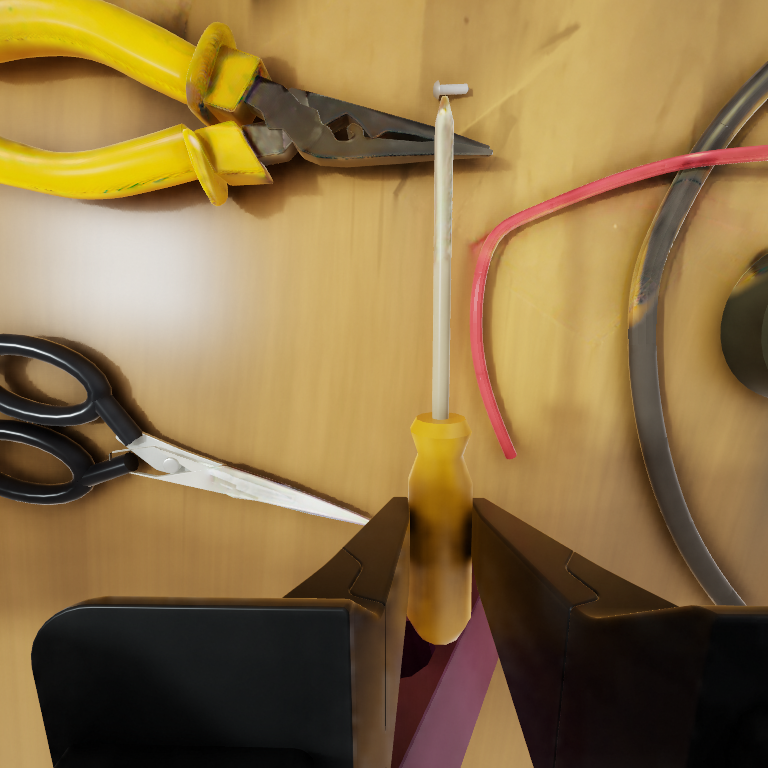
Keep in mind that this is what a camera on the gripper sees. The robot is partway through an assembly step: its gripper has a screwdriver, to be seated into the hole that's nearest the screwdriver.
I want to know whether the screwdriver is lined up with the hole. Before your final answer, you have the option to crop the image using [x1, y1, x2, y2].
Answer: [180, 350, 550, 720]
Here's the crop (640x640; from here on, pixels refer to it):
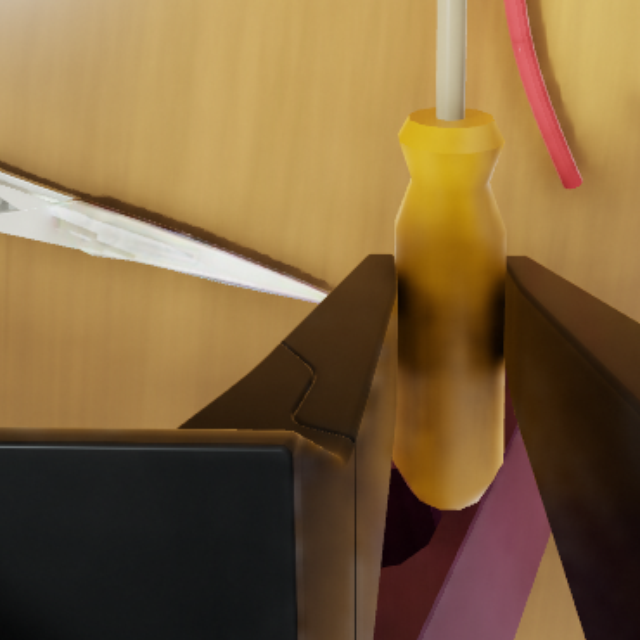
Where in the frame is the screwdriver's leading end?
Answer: [445, 485]
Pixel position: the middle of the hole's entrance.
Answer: [382, 515]
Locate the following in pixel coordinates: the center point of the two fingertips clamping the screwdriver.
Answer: [435, 289]
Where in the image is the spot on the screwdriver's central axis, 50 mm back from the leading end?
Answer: [450, 172]
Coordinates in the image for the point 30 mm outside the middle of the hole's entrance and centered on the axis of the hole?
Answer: [336, 346]
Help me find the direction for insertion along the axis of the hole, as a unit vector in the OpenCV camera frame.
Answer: [0.24, 0.96, 0.17]
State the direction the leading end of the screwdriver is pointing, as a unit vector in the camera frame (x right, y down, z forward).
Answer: [0.01, 0.99, 0.17]
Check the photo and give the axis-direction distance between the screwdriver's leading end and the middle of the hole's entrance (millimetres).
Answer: 4.8 mm
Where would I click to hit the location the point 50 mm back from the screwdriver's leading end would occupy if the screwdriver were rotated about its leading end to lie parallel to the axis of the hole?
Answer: [370, 182]
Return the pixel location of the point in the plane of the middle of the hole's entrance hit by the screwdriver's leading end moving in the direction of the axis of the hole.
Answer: [452, 511]
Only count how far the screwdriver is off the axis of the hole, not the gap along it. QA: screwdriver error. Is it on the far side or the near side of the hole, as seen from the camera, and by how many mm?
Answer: Near side, 3.4 mm
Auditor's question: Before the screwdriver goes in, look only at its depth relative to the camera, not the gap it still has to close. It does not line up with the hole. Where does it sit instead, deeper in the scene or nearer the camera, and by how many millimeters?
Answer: Nearer the camera, 3.4 mm
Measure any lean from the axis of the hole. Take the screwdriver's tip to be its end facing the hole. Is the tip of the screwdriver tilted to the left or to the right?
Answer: The tip is tilted to the left.
